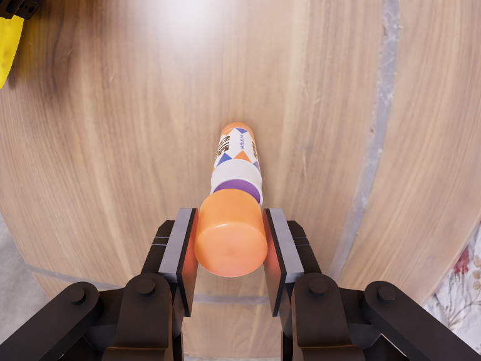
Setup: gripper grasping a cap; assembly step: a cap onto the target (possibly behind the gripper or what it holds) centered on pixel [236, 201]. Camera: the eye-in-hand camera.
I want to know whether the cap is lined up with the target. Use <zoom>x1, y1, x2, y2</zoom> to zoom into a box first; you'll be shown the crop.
<zoom>160, 150, 310, 300</zoom>
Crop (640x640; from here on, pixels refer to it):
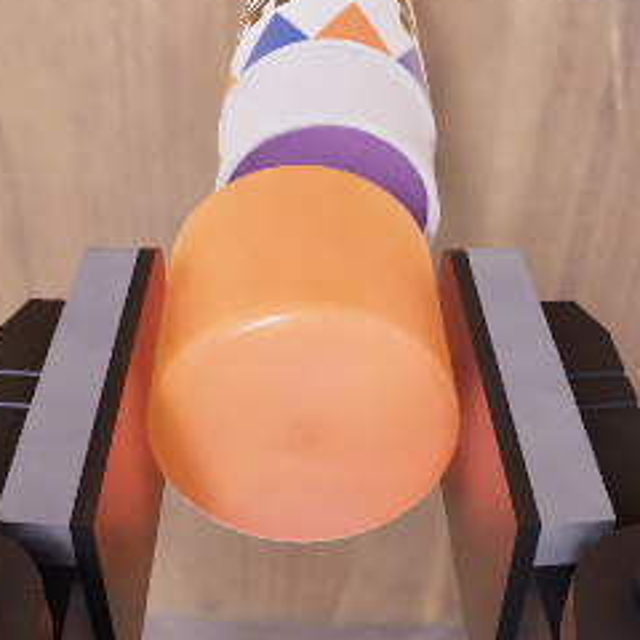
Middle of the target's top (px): (325, 218)
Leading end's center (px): (300, 283)
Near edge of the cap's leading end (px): (303, 164)
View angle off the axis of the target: 32.6°
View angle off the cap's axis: 32.0°
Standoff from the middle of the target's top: 9.0 mm
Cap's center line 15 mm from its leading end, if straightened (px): (296, 379)
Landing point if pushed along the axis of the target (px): (302, 235)
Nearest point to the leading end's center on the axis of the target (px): (325, 265)
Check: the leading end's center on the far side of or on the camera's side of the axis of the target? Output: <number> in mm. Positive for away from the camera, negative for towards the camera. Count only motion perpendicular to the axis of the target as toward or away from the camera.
+2.3
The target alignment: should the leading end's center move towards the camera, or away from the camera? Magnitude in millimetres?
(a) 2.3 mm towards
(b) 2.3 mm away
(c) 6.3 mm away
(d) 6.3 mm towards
a
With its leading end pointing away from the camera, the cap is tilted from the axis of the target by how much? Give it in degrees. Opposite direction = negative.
+4.1
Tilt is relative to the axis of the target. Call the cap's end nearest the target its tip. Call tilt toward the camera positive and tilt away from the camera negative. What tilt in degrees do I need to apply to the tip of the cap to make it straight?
+4.1°
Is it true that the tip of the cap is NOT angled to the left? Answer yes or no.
no
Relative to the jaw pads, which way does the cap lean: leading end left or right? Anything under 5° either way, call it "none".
none
